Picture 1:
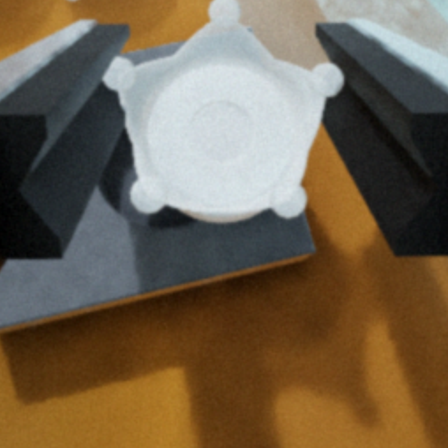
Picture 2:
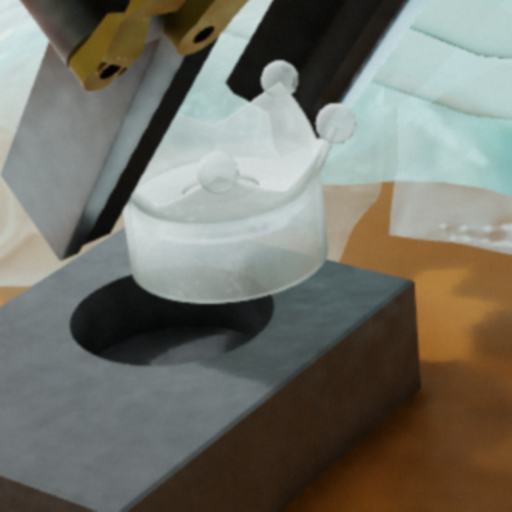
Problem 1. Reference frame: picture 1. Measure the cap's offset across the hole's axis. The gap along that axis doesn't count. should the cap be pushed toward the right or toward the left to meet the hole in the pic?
toward the left

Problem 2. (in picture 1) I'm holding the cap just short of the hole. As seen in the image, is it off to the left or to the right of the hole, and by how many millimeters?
To the right, 15.1 mm

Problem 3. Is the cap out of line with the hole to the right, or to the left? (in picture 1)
right

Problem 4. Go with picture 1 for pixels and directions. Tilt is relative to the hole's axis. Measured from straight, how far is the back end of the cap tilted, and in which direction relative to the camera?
2°, away from the camera
